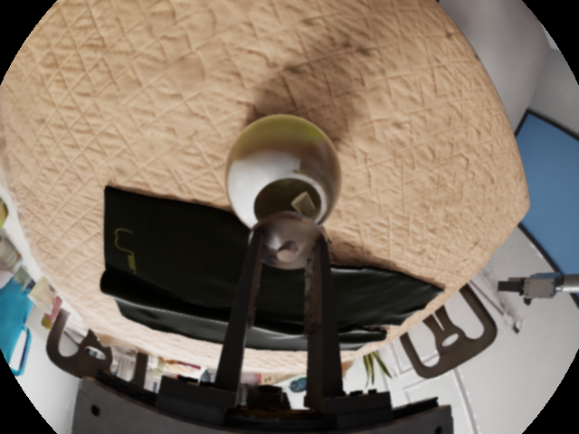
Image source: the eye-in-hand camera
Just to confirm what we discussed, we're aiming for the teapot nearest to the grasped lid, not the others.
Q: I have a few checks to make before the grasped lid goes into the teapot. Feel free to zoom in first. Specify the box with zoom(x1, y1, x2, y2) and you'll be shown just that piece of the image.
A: zoom(200, 140, 350, 290)
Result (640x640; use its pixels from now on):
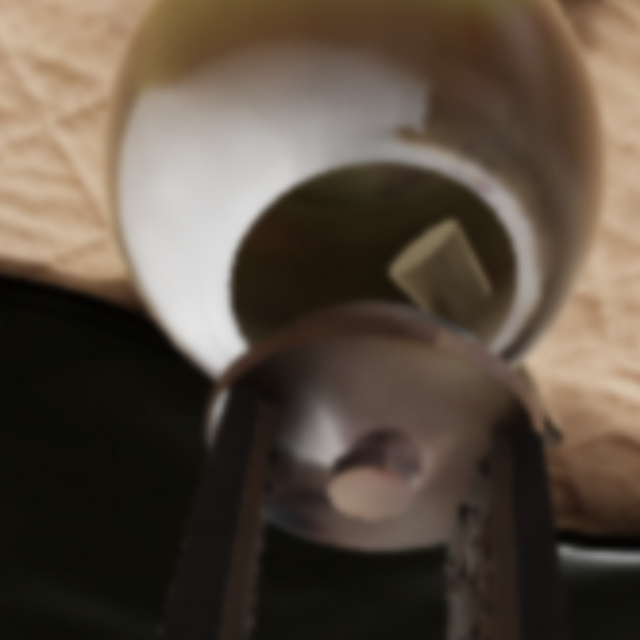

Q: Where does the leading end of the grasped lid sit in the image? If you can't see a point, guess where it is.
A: (376, 396)

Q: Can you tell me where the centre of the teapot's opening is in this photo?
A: (374, 292)

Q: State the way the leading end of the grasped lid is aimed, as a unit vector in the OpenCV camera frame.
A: [0.04, -0.67, 0.74]

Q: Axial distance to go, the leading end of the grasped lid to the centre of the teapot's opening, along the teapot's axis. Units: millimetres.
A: 4.6 mm

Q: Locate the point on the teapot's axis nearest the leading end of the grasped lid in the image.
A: (378, 312)

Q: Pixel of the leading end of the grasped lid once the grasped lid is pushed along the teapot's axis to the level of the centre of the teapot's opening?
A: (373, 375)

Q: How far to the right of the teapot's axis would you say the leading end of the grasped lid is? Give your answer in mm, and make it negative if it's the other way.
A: -1.8

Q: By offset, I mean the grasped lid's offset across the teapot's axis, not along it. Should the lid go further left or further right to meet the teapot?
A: right

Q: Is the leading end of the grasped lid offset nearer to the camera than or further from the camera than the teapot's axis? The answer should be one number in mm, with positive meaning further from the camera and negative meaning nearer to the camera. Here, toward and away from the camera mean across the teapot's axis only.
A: 14.7

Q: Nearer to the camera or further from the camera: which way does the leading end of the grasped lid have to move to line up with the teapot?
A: Nearer

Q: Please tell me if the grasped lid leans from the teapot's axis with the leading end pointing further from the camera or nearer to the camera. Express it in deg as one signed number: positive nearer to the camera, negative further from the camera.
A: 4

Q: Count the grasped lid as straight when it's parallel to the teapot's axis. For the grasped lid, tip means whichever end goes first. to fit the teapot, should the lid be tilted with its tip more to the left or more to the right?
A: left
